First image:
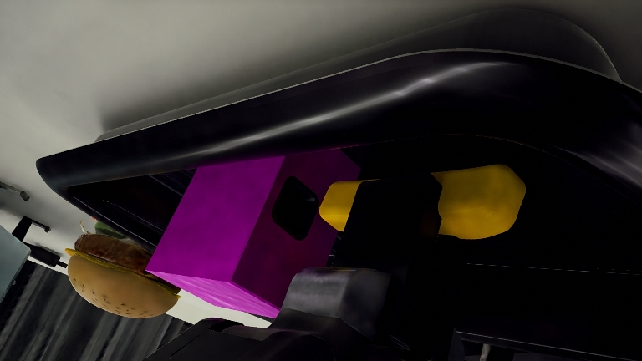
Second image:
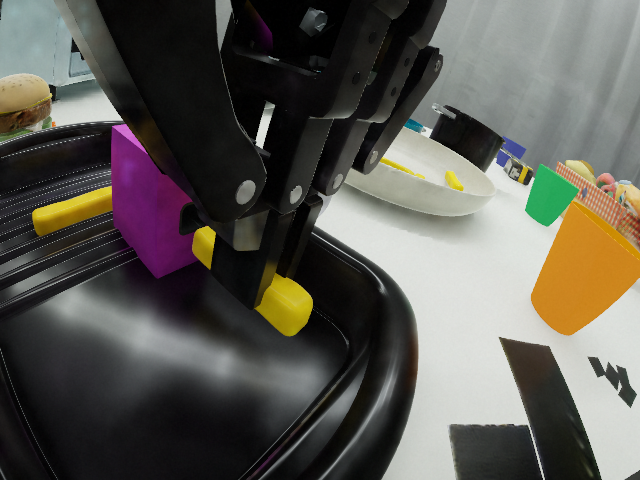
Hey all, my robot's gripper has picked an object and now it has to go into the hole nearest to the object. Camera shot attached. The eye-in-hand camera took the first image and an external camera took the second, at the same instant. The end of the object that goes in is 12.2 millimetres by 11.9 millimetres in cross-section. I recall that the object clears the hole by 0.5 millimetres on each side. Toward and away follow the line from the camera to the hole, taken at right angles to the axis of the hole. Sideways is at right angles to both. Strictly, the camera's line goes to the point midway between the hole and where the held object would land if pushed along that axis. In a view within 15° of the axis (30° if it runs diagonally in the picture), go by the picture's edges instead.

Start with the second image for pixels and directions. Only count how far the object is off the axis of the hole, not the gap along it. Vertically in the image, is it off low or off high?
Low
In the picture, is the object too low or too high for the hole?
It's too low in the picture.
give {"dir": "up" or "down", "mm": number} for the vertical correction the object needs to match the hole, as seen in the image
{"dir": "up", "mm": 4}
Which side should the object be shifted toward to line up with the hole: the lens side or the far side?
the far side
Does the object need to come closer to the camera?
No.
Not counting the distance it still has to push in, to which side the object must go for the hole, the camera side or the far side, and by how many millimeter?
To the far side, 1 mm.
